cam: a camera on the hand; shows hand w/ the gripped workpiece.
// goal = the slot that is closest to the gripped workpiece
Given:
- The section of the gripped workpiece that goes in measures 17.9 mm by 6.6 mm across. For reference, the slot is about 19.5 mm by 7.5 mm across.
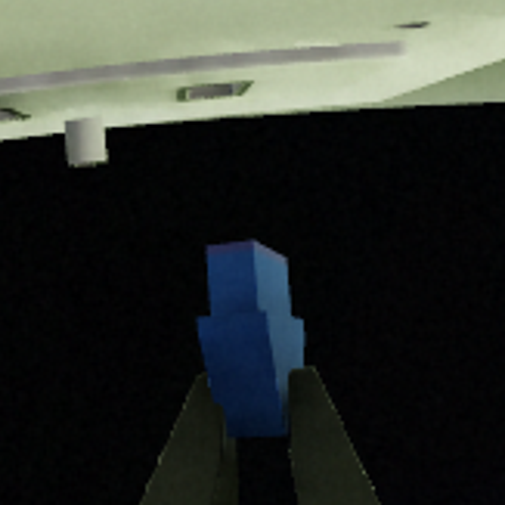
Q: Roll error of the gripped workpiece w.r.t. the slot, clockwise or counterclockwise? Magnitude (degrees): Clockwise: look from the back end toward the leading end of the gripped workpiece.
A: 21° counterclockwise
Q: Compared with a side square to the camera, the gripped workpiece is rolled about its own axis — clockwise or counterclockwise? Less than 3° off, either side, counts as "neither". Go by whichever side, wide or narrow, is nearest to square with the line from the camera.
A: counterclockwise
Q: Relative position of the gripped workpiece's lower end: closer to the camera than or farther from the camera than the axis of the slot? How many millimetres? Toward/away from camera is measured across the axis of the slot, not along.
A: Unclear from this view: somewhere between 30 mm closer and 9 mm closer. A closer look or another angle would help.
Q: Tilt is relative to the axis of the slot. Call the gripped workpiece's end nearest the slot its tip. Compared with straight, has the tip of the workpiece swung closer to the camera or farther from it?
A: farther
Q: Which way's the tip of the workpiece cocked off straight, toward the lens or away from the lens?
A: Away
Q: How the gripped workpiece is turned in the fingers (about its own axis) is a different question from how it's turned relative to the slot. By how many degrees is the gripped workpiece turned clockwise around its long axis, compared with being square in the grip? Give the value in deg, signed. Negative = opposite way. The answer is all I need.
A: -12
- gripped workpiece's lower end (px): (248, 252)
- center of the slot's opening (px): (213, 92)
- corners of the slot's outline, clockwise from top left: (190, 87), (242, 83), (232, 96), (188, 100)
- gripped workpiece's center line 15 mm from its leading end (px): (256, 357)
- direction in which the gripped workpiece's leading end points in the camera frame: [-0.08, -0.98, 0.16]
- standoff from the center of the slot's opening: 24 mm
